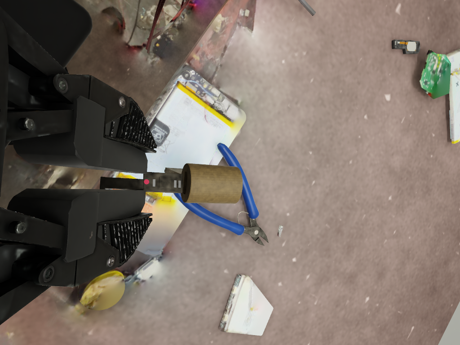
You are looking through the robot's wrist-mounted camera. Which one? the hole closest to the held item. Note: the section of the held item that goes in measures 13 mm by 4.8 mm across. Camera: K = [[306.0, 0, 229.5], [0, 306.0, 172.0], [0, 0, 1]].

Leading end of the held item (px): [182, 183]
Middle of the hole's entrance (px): [185, 182]
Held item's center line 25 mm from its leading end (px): [144, 181]
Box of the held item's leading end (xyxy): [181, 174, 182, 193]
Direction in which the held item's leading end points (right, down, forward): [0.94, 0.06, 0.34]
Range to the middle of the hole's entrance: 21.4 cm
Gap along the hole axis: 2.1 mm
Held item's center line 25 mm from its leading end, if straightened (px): [145, 182]
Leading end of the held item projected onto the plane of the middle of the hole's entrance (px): [185, 183]
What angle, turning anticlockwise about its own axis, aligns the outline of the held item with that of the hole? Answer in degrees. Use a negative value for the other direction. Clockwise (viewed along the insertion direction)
-22.7
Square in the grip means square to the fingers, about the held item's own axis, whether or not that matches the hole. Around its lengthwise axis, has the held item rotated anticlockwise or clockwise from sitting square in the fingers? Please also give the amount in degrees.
14.2° anticlockwise
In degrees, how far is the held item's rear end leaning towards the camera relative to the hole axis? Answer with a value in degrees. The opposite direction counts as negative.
-3.8
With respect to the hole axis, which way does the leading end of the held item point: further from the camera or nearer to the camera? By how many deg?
3.8° nearer
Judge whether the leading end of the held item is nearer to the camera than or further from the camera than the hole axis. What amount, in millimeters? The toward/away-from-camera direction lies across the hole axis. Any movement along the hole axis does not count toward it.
Hard to tell from this view: somewhere between 7.0 mm nearer and 4.0 mm further. I'd look again from closer, or from another side.
